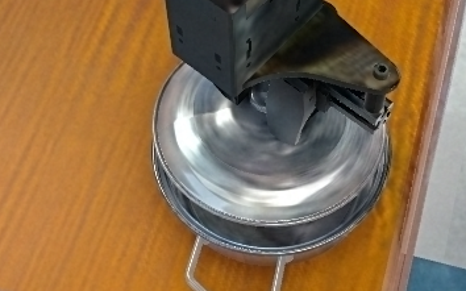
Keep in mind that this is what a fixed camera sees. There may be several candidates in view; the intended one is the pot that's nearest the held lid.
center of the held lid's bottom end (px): (271, 125)
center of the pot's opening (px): (270, 144)
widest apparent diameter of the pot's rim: 231 px
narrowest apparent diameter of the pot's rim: 201 px
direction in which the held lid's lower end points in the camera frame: [0.01, 0.54, 0.84]
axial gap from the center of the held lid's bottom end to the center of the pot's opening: 8.6 mm
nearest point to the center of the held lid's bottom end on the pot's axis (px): (270, 133)
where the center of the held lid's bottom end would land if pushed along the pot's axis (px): (271, 135)

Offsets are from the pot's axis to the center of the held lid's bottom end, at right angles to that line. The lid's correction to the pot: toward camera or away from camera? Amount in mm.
Toward camera, 4.1 mm.

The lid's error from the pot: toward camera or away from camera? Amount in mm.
Away from camera, 4.1 mm.

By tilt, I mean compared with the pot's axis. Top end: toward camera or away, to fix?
toward

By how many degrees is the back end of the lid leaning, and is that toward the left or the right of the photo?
2°, toward the right.

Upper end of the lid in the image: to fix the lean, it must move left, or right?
left
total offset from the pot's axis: 4.1 mm
